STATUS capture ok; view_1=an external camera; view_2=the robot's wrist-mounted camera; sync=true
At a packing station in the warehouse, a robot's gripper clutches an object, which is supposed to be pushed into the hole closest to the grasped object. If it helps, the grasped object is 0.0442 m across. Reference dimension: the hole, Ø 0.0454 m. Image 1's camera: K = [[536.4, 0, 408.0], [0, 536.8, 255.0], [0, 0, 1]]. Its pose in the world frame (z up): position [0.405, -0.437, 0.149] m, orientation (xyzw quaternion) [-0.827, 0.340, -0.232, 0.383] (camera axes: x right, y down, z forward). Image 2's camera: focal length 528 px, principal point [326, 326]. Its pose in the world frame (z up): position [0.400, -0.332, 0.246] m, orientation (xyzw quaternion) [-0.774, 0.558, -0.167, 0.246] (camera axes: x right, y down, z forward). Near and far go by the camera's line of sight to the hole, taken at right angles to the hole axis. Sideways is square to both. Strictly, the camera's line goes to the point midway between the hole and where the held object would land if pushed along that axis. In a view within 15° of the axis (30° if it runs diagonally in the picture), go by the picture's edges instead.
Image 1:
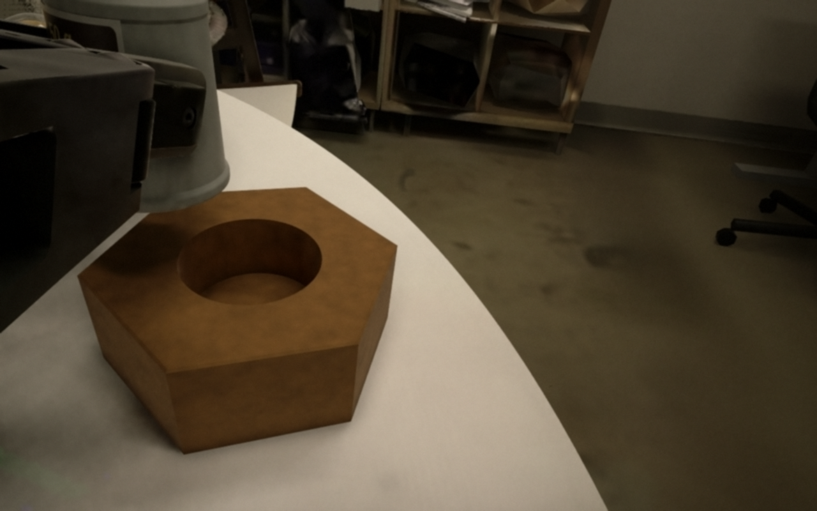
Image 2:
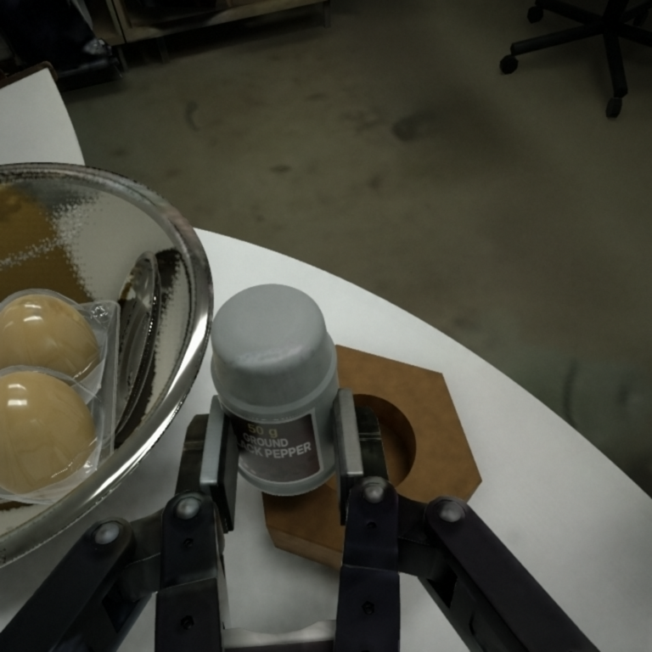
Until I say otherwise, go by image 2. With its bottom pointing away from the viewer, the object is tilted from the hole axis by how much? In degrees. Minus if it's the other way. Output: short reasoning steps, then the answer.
Bottom at [288, 438]
50 mm back along its center line: [274, 361]
If it were straight, that would be at [276, 372]
The difference has a component of 11.4 px away from the viewer
At about 2.92 px/mm, that's 11.4 / 2.92 = 3.9 mm
Its tail end leans asin(3.9 / 50) = 4° that way, so its bottom points toward the viewer
Final answer: -4
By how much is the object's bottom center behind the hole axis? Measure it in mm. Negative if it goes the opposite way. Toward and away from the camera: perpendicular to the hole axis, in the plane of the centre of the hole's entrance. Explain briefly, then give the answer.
Image 2: bottom at [288, 438], hole at [361, 442]
Image 1: bottom at [153, 179], hole at [251, 257]
Let g be the gap along the axis, d the offset away from image 2's camera, and s the offset to the right in image 2
s ≈ -28.5 mm
In image 2 it looks -1.7 mm out along the axis: 0.38 g + 0.91 d + 0.15 s = -1.7
In image 1 it looks 25.6 mm out along the axis: 0.79 g + 0.49 d - 0.36 s = 25.6
Solving: g = 23.8 mm, d = -7.1 mm
Final answer: -7.1
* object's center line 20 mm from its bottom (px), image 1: [145, 114]
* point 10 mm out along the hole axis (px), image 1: [250, 232]
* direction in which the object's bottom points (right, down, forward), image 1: [-0.14, 0.83, 0.54]
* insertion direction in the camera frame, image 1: [-0.12, 0.79, 0.60]
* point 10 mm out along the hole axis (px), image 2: [362, 433]
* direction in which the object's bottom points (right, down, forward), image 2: [0.03, 0.63, 0.78]
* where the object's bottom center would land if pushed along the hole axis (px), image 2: [293, 461]
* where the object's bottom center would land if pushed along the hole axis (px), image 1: [165, 241]
